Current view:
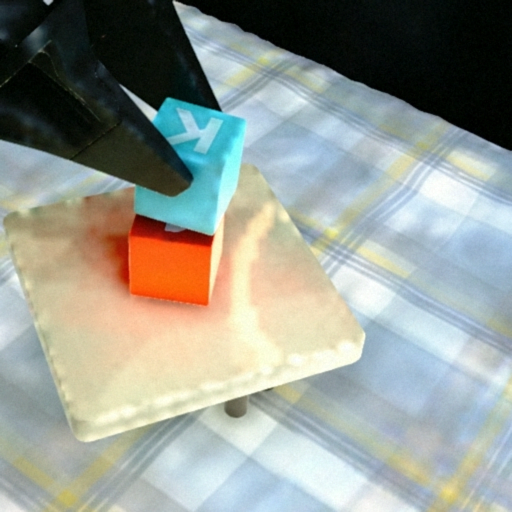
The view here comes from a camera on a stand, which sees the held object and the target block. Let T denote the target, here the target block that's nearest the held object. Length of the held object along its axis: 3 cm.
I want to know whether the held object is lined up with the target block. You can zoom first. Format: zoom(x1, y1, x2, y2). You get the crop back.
zoom(50, 80, 270, 300)
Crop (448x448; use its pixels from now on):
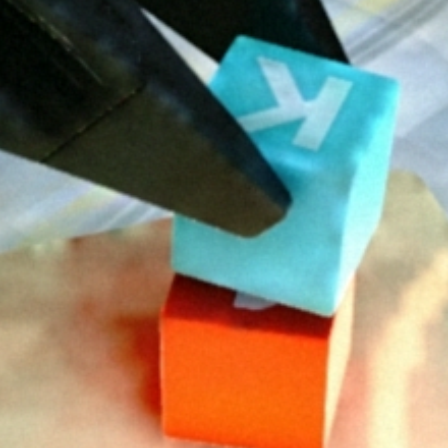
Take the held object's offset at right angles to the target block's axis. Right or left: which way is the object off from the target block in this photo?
It's off to the right.
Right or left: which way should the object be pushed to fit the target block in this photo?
It should be pushed to the left.
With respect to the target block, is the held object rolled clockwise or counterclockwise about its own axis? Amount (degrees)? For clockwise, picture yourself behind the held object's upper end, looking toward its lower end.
Clockwise, 8.0 degrees
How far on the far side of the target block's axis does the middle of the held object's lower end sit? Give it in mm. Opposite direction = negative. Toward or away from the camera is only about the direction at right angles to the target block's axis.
+3
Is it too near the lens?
No
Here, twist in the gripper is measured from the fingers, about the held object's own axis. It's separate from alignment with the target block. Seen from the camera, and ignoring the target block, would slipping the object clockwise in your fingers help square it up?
Yes
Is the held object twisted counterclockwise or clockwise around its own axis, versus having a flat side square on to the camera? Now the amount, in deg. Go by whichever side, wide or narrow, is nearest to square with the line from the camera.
Clockwise, 14.8 degrees
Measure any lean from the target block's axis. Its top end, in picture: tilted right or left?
right
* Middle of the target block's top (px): (261, 271)
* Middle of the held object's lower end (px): (277, 243)
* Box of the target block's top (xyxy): [157, 205, 358, 341]
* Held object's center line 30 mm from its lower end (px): (292, 106)
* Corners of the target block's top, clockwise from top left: (195, 205), (358, 228), (330, 341), (157, 316)
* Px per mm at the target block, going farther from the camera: 3.8
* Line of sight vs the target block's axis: 48.1 degrees
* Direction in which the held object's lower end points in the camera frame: [-0.13, 0.70, 0.70]
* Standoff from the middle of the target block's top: 4 mm
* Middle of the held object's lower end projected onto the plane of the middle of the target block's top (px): (277, 260)
